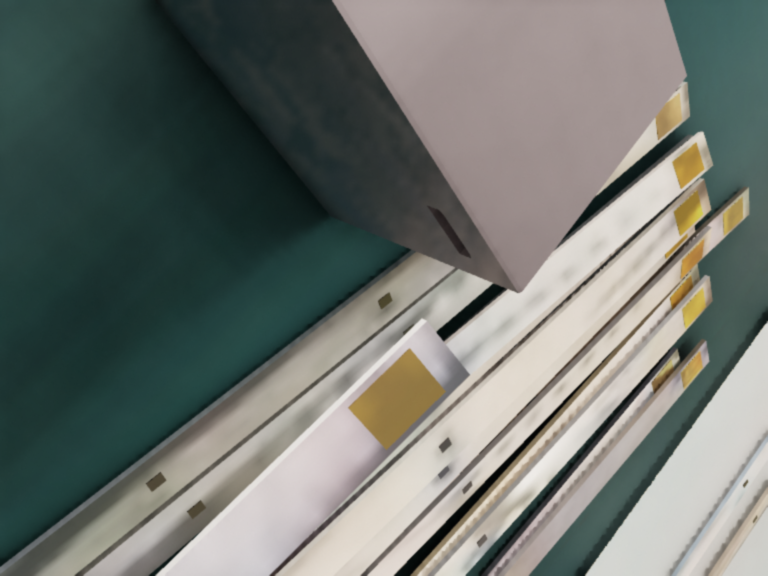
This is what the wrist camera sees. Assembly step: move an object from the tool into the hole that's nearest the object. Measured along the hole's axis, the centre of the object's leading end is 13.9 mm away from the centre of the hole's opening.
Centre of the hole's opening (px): [450, 232]
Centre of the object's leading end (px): [446, 347]
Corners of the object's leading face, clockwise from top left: [421, 318], [426, 320], [470, 374], [465, 371]
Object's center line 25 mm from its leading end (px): [286, 504]
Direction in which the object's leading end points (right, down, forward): [0.72, -0.68, 0.17]
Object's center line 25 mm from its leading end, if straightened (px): [307, 525]
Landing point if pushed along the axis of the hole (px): [516, 256]
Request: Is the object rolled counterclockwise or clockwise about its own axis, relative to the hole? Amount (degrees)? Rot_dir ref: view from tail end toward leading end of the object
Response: Counterclockwise, 18°
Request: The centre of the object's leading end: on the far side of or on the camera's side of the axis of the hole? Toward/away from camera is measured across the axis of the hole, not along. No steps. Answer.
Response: Camera's side
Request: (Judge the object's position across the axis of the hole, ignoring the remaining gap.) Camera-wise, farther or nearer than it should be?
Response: Nearer
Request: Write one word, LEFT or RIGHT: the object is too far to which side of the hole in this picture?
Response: RIGHT
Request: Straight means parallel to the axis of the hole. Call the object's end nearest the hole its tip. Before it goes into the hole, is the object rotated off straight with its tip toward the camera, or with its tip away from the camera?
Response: It's rotated with its tip toward the camera.
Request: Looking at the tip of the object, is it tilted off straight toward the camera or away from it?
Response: Toward
